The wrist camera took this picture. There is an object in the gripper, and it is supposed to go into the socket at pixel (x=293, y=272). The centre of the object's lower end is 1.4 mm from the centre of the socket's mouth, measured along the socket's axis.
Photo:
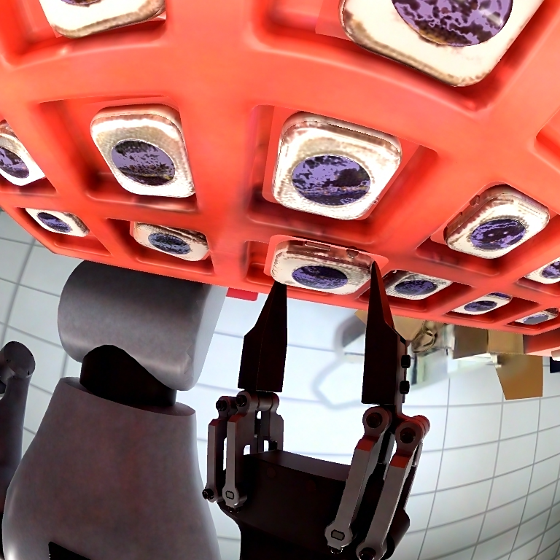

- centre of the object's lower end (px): [321, 259]
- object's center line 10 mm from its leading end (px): [319, 278]
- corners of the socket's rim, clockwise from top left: [242, 239], [362, 261], [329, 295], [242, 281]
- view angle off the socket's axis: 68°
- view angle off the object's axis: 63°
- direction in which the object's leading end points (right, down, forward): [0.15, -0.92, 0.37]
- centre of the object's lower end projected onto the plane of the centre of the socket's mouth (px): [322, 256]
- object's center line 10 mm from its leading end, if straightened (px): [320, 278]
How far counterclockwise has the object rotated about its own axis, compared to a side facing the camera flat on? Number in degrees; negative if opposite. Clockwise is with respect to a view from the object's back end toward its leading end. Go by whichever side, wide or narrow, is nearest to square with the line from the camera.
-12
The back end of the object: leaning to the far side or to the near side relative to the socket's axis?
near side
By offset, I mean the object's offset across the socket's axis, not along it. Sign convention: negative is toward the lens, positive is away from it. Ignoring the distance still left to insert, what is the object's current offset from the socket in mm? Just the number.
-23.8
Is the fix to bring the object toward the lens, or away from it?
Away from the lens, 23.8 mm.
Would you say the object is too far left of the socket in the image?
No
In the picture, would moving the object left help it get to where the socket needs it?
Yes
